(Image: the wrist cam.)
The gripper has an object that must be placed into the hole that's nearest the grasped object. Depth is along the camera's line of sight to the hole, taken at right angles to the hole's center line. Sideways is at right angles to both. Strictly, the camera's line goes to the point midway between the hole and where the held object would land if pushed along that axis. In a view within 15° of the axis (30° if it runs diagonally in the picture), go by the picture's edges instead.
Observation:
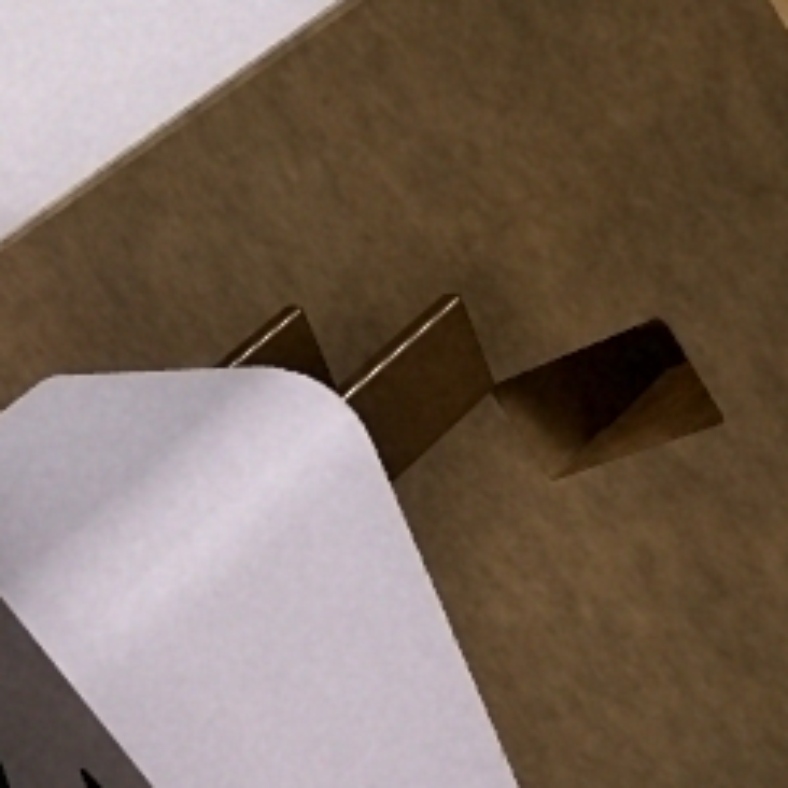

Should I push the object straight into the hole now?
No. Roll the object 16.0 degrees counterclockwise, as seen from its rear end. Shift the object 1.09 cm down in the image and 0.59 cm towards the camera. Then slide it straight in.

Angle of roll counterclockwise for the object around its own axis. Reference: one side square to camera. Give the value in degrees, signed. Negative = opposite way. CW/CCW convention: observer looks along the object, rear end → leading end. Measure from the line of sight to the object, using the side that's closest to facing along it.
-26.6
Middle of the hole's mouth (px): (602, 403)
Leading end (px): (390, 343)
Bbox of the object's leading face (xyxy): [286, 289, 500, 392]
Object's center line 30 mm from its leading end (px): (52, 638)
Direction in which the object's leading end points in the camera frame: [0.62, -0.60, 0.50]
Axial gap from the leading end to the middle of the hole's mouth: 0.37 cm
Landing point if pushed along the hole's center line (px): (427, 311)
